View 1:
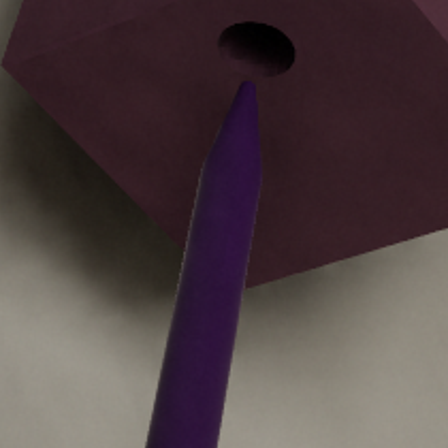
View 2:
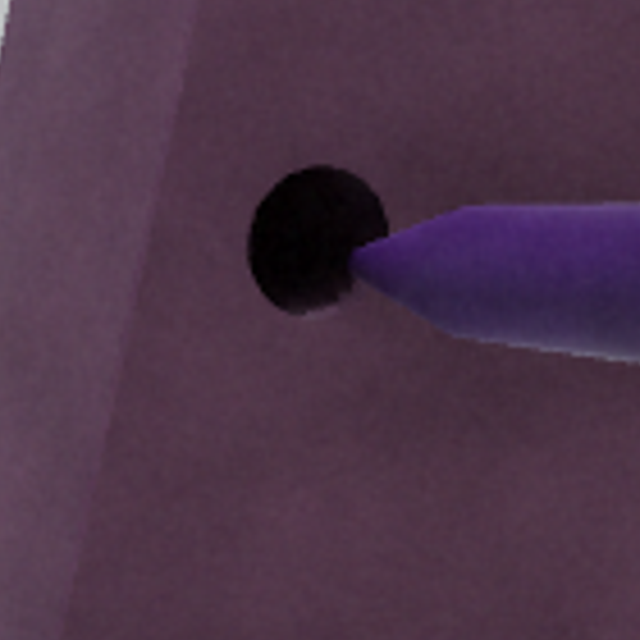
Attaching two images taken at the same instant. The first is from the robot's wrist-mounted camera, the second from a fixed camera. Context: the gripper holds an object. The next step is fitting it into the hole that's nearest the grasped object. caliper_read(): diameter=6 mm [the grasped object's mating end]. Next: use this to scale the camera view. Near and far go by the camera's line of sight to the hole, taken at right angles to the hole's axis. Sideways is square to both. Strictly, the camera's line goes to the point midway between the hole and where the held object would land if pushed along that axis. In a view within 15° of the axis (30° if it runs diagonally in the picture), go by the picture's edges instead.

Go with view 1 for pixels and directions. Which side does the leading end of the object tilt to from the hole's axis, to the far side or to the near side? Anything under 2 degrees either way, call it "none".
Far side
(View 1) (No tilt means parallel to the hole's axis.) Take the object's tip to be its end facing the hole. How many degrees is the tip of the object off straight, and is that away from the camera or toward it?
6°, away from the camera
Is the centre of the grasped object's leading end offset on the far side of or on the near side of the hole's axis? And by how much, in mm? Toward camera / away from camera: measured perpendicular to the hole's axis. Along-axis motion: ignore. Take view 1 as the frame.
0.7 mm to the far side
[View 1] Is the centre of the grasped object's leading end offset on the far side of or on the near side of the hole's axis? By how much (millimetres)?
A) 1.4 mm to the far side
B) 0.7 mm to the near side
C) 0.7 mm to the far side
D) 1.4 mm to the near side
C
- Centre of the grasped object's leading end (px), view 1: [248, 85]
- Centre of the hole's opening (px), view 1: [256, 50]
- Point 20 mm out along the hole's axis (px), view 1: [222, 200]
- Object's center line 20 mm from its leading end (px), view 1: [222, 226]
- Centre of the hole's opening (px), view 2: [319, 242]
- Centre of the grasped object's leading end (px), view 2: [360, 263]
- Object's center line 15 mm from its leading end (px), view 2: [495, 273]
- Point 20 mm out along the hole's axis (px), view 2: [507, 298]
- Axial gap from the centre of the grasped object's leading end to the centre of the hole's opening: 4.4 mm
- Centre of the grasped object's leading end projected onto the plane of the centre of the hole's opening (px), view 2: [325, 252]
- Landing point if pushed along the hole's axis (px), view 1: [255, 54]
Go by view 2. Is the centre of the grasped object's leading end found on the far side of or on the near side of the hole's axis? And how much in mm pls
0.5 mm to the far side
